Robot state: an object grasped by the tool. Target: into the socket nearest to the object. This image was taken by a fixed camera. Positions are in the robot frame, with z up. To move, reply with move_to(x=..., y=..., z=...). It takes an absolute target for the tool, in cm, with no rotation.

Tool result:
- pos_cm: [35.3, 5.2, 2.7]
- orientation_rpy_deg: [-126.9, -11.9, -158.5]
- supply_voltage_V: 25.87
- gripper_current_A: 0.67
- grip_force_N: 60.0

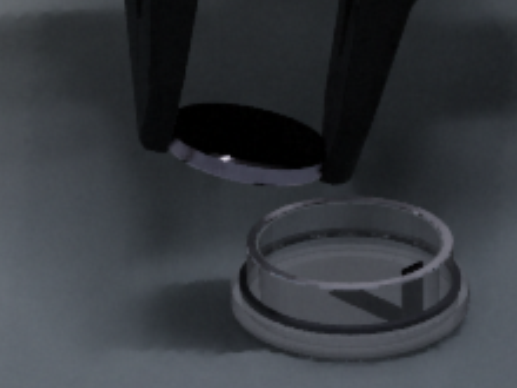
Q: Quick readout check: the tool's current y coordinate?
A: 5.2 cm
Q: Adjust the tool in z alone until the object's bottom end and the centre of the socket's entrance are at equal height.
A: move_to(x=35.3, y=5.2, z=1.3)
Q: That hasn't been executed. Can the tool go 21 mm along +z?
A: move_to(x=35.3, y=5.2, z=4.8)
